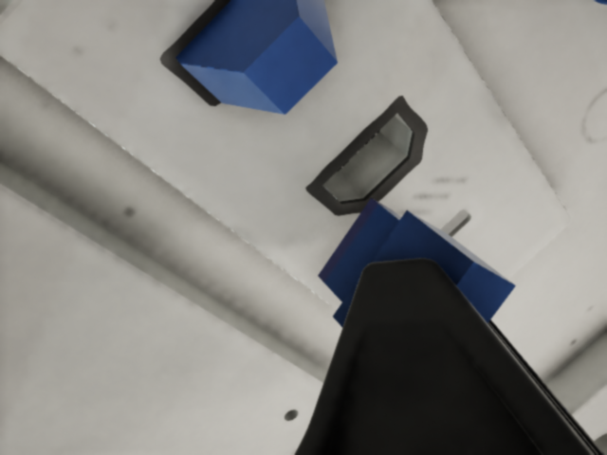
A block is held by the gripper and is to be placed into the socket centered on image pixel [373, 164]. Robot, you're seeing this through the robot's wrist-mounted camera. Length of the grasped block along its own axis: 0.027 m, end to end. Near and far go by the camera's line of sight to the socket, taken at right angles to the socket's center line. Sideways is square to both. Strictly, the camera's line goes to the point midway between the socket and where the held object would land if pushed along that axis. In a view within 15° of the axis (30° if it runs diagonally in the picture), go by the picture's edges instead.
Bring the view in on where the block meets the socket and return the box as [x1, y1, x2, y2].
[160, 60, 500, 400]
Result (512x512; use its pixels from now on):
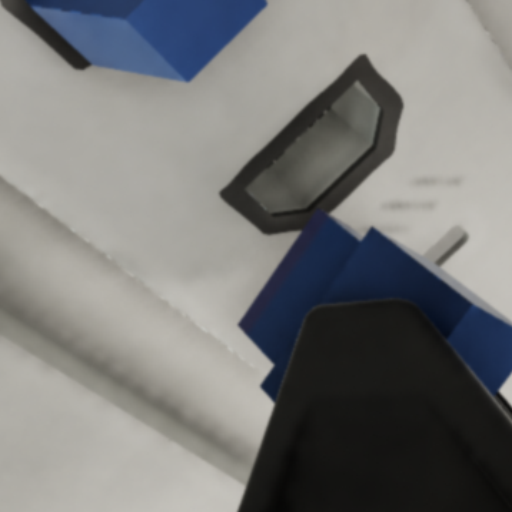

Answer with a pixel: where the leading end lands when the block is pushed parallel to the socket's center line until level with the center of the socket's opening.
[266, 239]

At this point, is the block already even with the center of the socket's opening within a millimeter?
No

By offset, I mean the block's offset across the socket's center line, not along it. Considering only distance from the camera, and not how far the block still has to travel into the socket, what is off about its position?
It is too far from the camera

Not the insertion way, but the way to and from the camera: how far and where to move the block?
4 mm closer to the camera

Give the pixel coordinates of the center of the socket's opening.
[322, 158]

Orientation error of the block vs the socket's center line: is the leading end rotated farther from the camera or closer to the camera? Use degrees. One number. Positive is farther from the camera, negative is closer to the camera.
0

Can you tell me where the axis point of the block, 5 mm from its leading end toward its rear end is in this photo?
[322, 299]

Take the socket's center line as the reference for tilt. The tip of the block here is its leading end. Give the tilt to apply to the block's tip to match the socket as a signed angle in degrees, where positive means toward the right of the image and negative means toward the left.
+6°

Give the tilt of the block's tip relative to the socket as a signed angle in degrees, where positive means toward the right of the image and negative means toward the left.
-6°

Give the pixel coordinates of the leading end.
[298, 278]

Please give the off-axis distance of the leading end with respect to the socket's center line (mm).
12 mm
